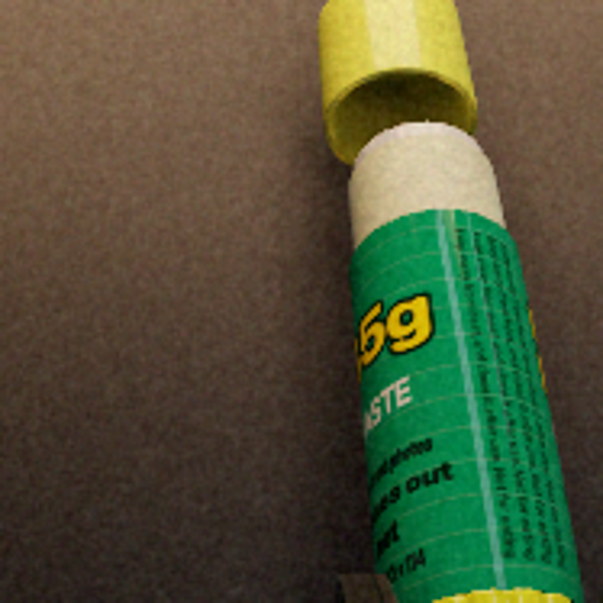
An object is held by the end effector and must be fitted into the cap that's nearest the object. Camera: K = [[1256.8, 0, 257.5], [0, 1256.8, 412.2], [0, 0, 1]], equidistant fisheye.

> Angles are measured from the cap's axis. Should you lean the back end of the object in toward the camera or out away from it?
away
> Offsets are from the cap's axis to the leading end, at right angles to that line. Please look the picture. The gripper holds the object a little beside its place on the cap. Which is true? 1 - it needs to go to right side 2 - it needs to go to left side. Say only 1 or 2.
2
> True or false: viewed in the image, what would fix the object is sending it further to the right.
False
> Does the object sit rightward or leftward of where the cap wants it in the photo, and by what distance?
Rightward, 2 mm
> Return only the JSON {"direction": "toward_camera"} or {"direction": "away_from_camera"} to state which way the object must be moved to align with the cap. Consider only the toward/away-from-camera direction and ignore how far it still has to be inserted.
{"direction": "away_from_camera"}
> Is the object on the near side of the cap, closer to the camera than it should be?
Yes
